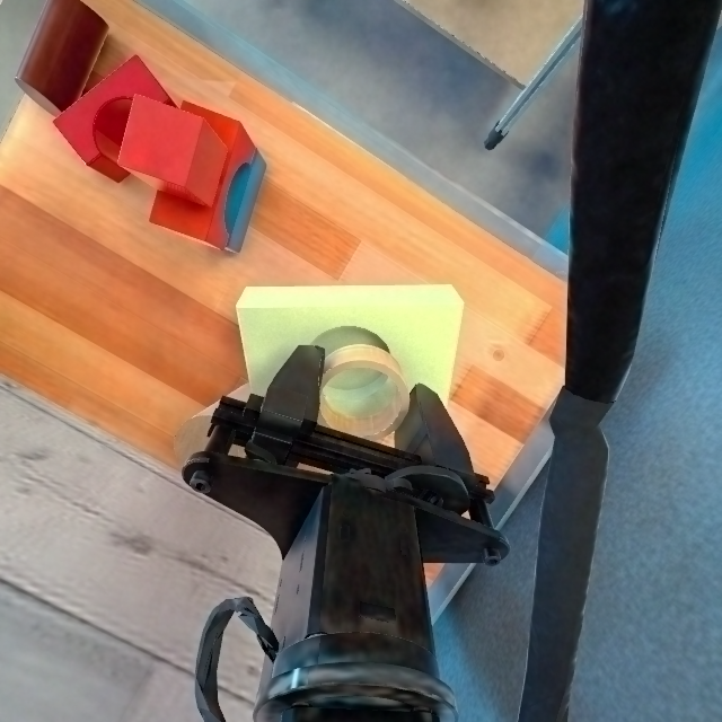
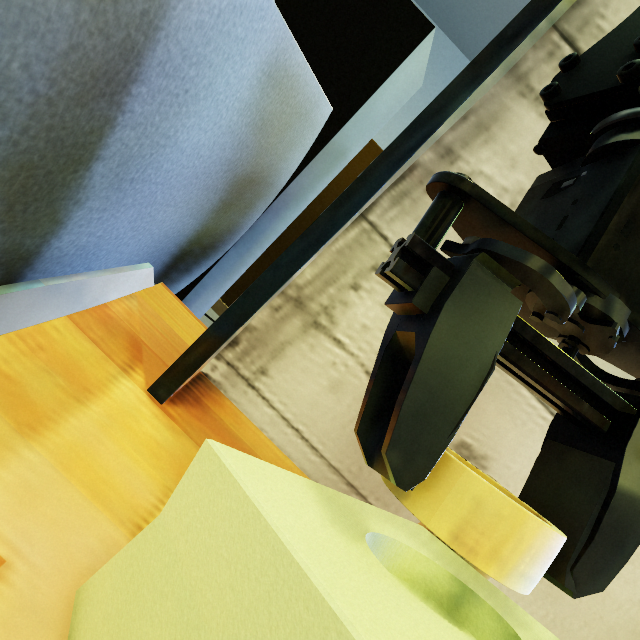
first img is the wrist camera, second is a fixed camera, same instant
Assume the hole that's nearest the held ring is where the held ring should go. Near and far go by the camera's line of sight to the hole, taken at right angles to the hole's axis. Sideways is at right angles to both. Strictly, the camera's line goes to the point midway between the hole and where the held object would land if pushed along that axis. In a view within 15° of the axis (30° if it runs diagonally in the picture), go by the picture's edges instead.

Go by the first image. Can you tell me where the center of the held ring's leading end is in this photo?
(359,385)
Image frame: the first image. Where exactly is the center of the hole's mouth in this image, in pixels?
(348,365)
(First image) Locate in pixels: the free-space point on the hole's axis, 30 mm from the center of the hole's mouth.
(349,405)
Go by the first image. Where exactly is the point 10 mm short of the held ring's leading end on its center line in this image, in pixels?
(360,397)
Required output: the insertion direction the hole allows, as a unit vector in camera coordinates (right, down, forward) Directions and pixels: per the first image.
[-0.05, -0.53, 0.85]
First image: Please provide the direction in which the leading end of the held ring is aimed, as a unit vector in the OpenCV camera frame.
[-0.03, -0.44, 0.90]
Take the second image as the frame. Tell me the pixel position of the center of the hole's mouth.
(441,587)
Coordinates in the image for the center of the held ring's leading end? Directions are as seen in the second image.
(450,527)
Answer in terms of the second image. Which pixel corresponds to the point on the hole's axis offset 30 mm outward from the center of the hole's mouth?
(500,476)
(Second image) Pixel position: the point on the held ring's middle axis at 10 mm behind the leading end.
(473,493)
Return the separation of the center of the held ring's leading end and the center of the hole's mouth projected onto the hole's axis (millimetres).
13.3 mm
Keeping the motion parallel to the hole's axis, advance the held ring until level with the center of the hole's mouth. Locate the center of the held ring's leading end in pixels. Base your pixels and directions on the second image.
(423,577)
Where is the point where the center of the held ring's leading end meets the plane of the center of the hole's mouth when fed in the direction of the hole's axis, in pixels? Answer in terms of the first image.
(358,369)
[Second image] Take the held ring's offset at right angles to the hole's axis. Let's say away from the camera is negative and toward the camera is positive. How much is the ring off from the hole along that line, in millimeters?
+3.0 mm
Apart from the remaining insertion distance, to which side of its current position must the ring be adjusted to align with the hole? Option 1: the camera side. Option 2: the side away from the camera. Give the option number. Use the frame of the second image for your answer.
2
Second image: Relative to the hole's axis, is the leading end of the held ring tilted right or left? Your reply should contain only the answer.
Left
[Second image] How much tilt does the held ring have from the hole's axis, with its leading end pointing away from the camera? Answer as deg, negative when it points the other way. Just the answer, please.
1.7
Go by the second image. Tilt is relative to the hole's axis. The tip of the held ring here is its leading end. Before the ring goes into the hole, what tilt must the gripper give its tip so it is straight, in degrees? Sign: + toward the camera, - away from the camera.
+1.7°
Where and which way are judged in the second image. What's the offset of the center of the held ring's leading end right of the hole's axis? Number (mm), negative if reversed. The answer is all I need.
-4.5
